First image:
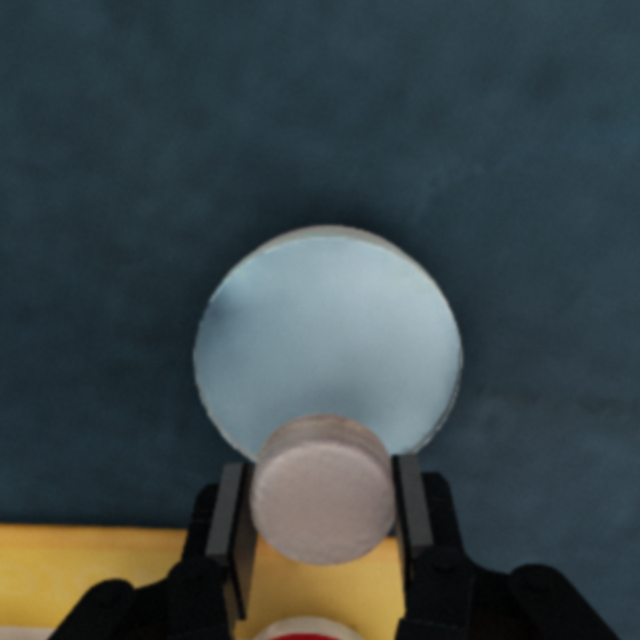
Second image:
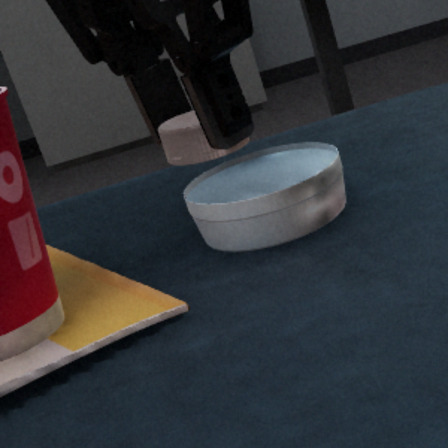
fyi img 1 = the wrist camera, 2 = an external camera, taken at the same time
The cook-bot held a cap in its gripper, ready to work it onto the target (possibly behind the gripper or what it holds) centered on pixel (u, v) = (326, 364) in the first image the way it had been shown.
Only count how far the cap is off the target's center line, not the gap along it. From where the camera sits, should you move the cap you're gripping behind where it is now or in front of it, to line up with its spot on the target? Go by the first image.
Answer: In front
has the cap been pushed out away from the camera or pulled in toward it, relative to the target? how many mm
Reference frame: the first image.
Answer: pushed out away from the camera, 23.3 mm
